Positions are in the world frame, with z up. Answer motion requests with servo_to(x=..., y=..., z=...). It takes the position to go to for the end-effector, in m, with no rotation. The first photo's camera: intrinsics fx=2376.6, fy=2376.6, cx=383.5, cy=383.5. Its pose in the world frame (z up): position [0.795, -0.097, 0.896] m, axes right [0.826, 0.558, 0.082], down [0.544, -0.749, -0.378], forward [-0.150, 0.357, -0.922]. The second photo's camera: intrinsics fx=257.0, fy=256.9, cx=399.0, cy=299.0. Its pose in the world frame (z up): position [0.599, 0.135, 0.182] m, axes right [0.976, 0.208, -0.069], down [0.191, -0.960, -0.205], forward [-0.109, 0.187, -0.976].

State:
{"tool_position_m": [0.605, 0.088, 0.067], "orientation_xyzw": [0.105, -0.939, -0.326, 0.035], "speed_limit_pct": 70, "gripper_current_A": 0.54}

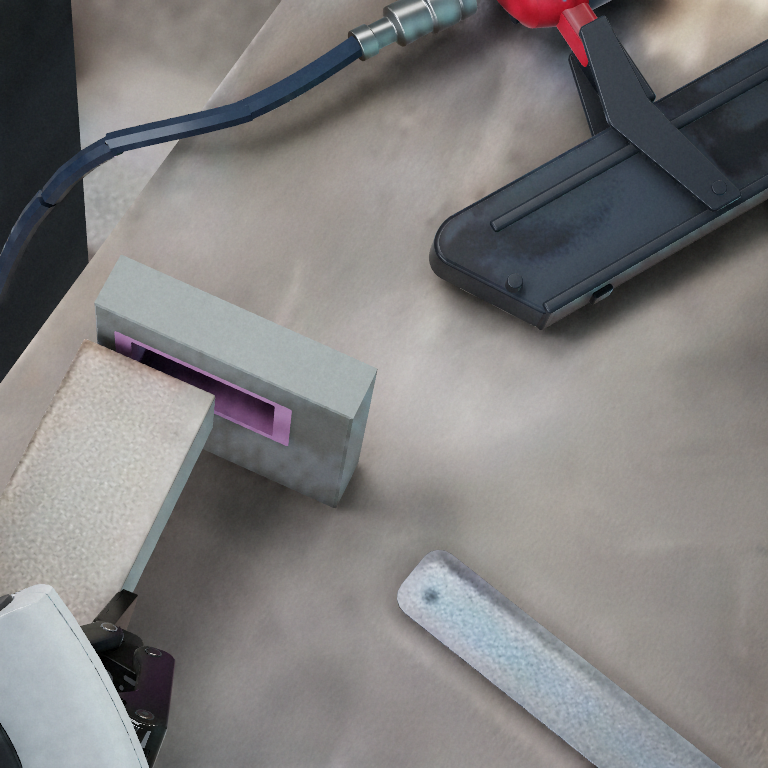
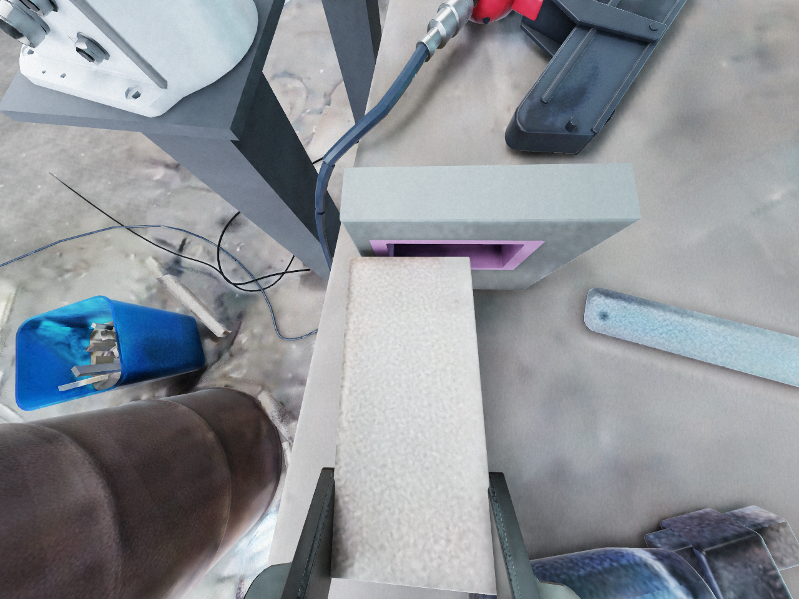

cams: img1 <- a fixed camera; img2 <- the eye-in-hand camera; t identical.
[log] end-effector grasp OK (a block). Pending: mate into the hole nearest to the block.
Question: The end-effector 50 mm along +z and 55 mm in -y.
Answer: servo_to(x=0.605, y=0.033, z=0.117)
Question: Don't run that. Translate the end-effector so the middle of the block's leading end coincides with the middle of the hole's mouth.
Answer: servo_to(x=0.623, y=0.097, z=0.069)
